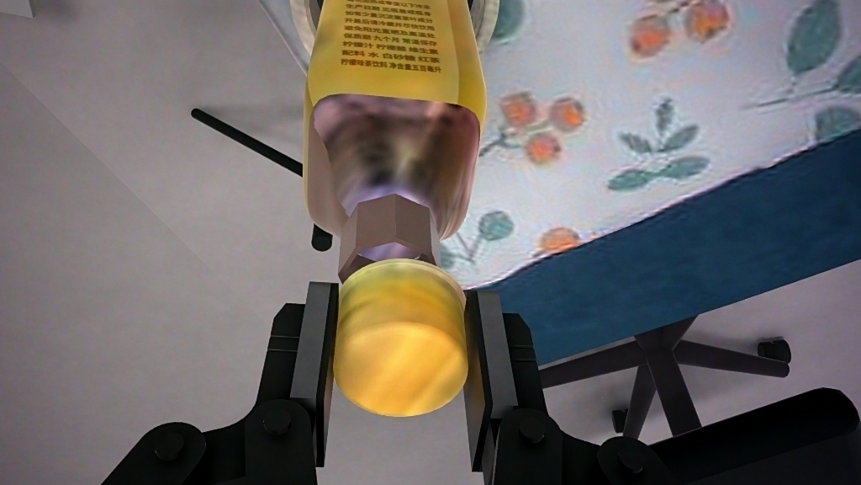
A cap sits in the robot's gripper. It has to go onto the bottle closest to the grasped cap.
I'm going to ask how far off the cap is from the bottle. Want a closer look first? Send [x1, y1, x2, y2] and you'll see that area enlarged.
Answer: [280, 170, 510, 400]
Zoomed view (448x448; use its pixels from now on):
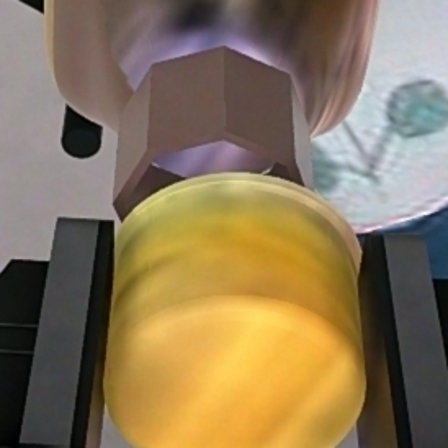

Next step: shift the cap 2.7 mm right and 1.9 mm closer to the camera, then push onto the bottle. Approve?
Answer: No. That move goes the wrong way. Shift the cap 2.7 mm left and 1.9 mm closer to the camera. Then push it straight on.

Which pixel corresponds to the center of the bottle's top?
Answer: (214, 210)

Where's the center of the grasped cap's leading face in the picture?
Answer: (235, 269)

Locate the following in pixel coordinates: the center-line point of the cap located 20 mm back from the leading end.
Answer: (235, 387)

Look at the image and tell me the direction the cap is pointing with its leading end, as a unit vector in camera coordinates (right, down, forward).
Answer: [-0.03, -0.62, 0.79]

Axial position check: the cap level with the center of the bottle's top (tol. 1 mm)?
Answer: No

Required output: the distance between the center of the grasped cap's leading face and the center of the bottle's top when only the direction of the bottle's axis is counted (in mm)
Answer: 9.2 mm

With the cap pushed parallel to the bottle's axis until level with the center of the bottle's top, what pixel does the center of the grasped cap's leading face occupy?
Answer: (235, 221)

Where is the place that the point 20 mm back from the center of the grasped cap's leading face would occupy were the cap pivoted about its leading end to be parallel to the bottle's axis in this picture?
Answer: (236, 389)

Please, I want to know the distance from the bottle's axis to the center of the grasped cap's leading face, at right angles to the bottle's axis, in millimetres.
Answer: 3.3 mm
